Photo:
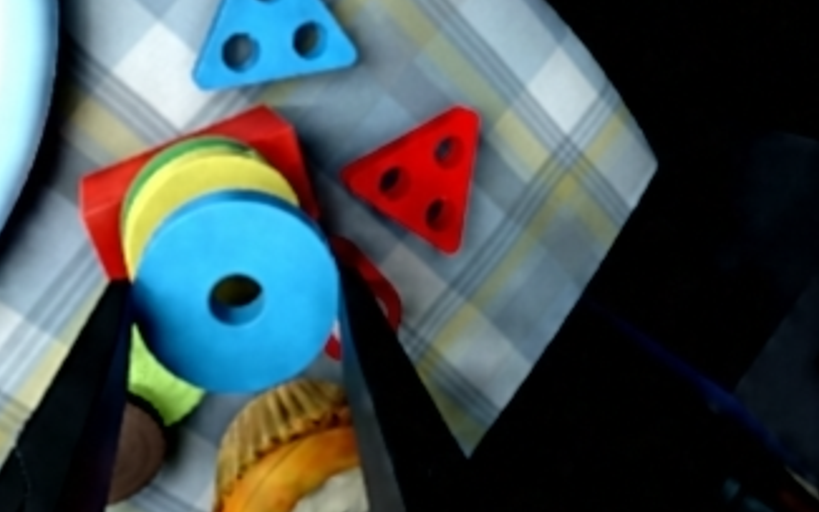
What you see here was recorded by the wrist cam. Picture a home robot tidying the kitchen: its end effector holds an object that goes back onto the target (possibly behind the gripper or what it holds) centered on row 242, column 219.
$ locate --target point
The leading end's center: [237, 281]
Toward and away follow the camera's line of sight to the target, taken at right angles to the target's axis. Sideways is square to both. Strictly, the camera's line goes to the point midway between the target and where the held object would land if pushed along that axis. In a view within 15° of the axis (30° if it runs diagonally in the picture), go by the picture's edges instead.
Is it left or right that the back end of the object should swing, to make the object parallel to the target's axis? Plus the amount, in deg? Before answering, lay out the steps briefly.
Leading end at [237, 281]
10 mm back along its center line: [236, 306]
If it were straight, that would be at [248, 304]
The difference has a component of 11.4 px left
At about 4.98 px/mm, that's 11.4 / 4.98 = 2.3 mm
Its back end leans asin(2.3 / 10) = 13° that way, so its leading end points right
Answer: 13 degrees right
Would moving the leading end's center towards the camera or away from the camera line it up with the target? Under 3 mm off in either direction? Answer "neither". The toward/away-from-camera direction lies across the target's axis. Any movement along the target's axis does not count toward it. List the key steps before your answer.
Leading end at [237, 281], target at [219, 242]
Gap along the axis ≈ 16.2 mm
Pushed straight on, it lands at [222, 249]
Its miss has a component of 7.3 px away from the camera
Scale that way ≈ 3.7 px/mm
Offset = 7.3 / 3.7 = 2.0 mm
Answer: neither
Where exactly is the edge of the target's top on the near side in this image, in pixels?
[183, 165]
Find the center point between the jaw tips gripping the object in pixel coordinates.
[229, 285]
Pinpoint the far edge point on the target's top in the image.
[252, 314]
